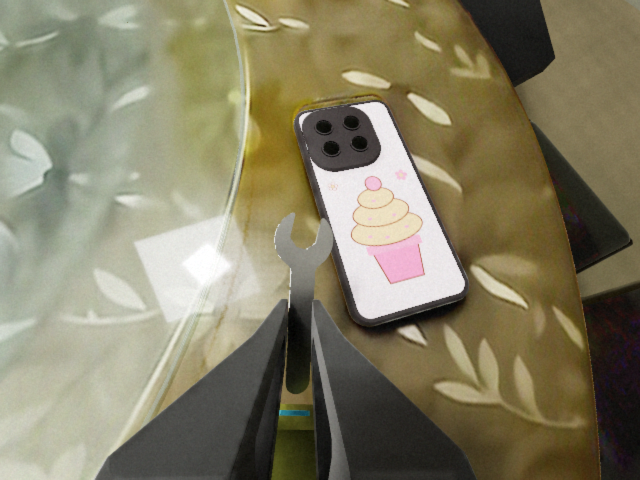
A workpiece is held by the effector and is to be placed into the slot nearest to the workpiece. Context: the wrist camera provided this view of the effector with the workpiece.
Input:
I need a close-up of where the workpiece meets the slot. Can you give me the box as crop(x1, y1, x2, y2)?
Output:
crop(210, 280, 360, 430)
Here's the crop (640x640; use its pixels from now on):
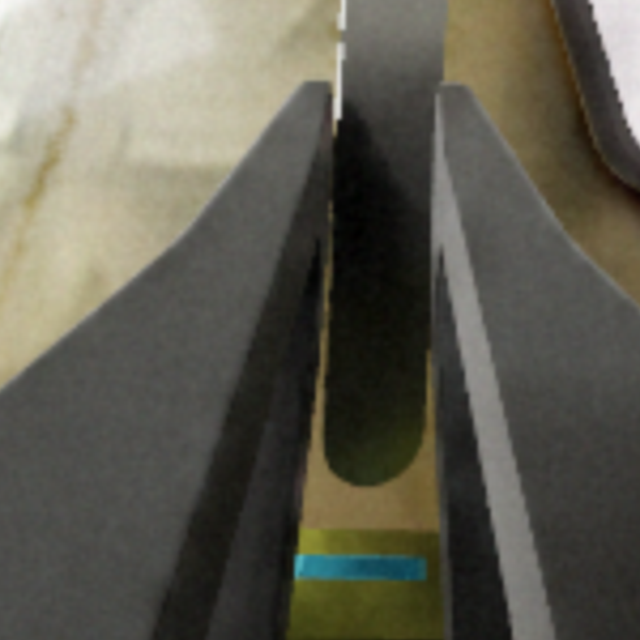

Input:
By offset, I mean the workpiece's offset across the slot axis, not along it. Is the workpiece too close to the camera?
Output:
No.

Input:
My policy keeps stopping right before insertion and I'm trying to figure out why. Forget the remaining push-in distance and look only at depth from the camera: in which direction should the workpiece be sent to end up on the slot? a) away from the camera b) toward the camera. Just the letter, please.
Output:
b

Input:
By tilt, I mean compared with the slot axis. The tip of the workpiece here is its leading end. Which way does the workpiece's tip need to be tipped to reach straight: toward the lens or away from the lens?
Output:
Away from the lens, by 4°.

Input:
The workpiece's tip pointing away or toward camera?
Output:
toward

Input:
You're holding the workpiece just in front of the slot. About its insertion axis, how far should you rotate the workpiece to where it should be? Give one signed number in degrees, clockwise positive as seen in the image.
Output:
+14°
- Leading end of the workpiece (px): (370, 481)
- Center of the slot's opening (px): (360, 567)
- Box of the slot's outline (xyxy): [299, 555, 418, 578]
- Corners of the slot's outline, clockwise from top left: (302, 555), (418, 558), (418, 578), (299, 576)
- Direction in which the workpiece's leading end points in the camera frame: [-0.05, 1.00, 0.03]
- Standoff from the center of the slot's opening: 5 mm
